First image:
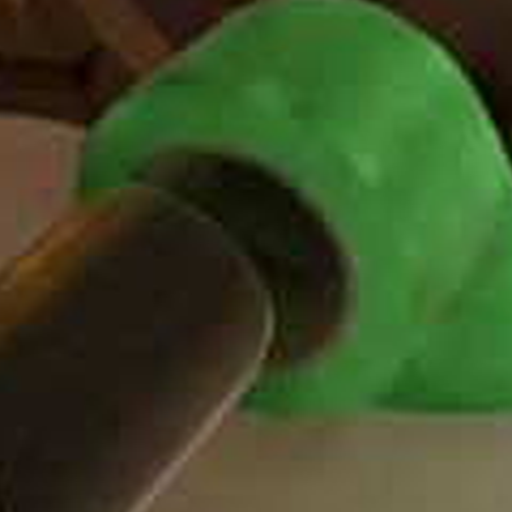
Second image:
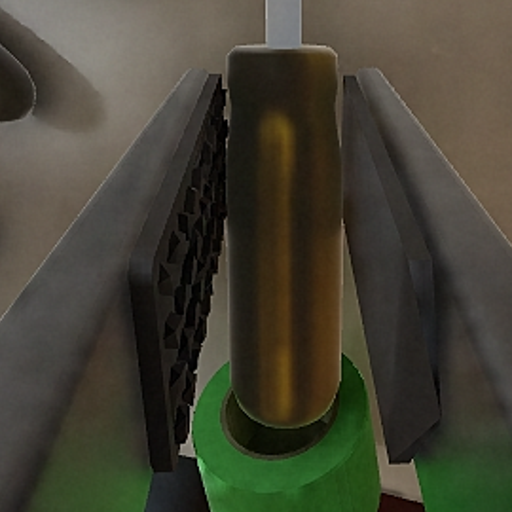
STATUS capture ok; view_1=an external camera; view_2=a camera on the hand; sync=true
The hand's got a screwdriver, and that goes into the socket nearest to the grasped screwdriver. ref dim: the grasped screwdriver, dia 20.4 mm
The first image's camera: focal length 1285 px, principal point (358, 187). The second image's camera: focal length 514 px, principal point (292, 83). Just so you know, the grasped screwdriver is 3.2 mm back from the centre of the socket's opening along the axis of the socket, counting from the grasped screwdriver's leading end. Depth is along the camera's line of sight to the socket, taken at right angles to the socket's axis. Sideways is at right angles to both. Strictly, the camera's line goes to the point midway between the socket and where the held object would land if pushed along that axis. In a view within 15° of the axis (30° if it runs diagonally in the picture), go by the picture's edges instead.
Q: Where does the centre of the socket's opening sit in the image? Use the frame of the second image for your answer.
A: (279, 402)

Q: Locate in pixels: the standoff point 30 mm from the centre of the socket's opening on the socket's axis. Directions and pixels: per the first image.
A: (15, 490)

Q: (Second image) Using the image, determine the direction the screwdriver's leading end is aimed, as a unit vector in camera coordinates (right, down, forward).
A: [0.01, 0.99, 0.16]

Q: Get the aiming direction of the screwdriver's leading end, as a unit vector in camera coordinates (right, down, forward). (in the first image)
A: [0.51, -0.57, 0.65]

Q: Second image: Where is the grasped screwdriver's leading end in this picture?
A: (285, 397)

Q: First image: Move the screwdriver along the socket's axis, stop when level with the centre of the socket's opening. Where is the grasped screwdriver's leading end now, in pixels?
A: (211, 242)

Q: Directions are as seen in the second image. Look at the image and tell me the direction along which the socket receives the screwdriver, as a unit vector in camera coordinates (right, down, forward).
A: [0.16, 0.95, 0.26]

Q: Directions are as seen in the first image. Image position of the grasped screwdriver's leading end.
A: (192, 261)

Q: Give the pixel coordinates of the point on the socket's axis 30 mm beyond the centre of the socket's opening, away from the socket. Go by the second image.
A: (251, 267)

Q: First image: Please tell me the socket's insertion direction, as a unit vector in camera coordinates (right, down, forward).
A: [0.42, -0.47, 0.78]

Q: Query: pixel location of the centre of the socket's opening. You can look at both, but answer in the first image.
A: (235, 261)

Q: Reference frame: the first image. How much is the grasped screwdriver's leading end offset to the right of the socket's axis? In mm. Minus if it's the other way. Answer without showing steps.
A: -3

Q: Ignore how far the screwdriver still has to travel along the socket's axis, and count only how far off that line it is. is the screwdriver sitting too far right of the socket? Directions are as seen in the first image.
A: no

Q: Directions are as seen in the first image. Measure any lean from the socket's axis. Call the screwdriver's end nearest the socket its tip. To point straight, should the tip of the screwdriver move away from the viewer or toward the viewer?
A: away

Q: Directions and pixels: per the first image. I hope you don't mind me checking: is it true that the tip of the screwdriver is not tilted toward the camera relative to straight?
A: No

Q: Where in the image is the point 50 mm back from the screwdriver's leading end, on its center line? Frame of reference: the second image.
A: (282, 135)

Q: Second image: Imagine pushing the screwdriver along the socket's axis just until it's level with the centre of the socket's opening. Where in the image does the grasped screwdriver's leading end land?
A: (288, 410)
